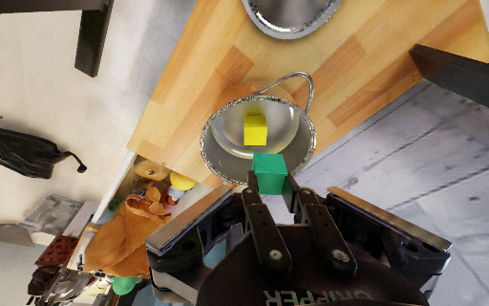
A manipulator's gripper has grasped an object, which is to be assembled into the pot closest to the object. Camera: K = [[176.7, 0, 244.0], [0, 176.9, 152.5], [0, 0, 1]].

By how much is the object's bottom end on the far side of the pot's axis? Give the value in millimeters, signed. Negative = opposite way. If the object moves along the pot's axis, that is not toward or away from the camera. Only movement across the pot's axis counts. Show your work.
Leading end at (265, 164), pot at (257, 151)
Gap along the axis ≈ 21.5 mm
Pushed straight in, it lands at (264, 150)
Its miss has a component of 0.8 px to the far side
Scale that way ≈ 0.67 px/mm
Offset = 0.8 / 0.67 = 1.2 mm
So: +1.2

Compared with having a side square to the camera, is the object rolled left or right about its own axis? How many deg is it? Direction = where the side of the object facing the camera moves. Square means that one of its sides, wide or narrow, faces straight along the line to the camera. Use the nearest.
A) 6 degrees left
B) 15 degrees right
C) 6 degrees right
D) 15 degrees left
B

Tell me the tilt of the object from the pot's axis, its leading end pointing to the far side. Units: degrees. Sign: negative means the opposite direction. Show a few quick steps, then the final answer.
If it were straight, the object would be seen about 45° from end-on
It's seen about 41° from end-on
Its rear end leans 45 - 41 = 4° to the near side, so its leading end points to the far side
So: +4

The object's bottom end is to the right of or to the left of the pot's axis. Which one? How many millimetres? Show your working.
Leading end at (265, 164), pot at (257, 151)
Gap along the axis ≈ 21.5 mm
Pushed straight in, it lands at (264, 150)
Its miss has a component of 6.7 px right
Scale that way ≈ 0.88 px/mm
Offset = 6.7 / 0.88 = 7.6 mm
So: right, 7.6 mm
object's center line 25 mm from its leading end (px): (268, 181)
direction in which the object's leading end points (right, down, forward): [0.00, -0.60, 0.80]
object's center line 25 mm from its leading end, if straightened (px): (268, 182)
